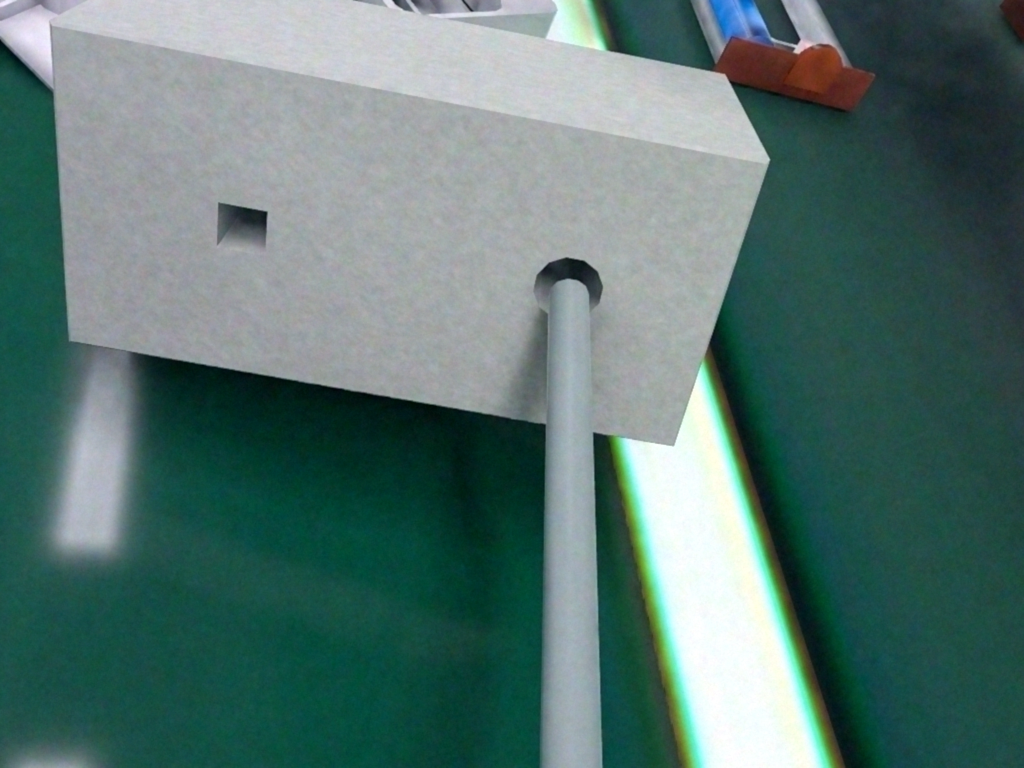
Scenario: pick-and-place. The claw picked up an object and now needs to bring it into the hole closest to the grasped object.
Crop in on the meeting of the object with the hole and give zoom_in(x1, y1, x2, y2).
zoom_in(500, 210, 750, 460)
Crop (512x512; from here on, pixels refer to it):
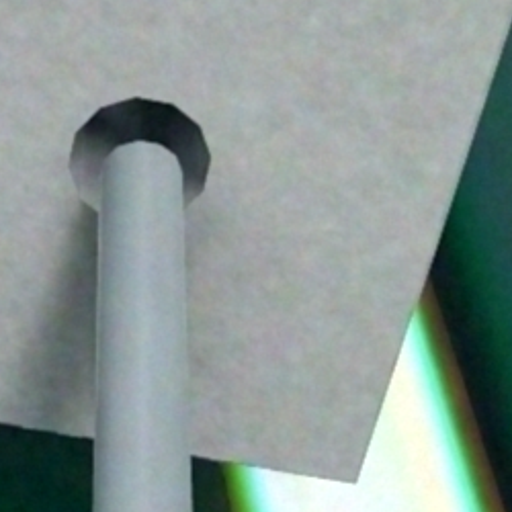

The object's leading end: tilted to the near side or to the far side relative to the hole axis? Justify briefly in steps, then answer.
If it were straight, the object would be seen about 27° from end-on
It's seen about 38° from end-on
Its back end leans 38 - 27 = 11° to the far side, so its leading end points to the near side
Final answer: near side

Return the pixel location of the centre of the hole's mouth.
[139, 162]

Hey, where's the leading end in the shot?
[140, 174]

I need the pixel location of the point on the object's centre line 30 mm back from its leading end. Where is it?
[141, 425]

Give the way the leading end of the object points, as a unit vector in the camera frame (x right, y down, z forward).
[0.04, -0.69, 0.73]

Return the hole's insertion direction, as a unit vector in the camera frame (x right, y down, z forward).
[0.04, -0.53, 0.85]

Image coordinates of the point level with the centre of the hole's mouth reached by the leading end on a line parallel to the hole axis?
[140, 162]
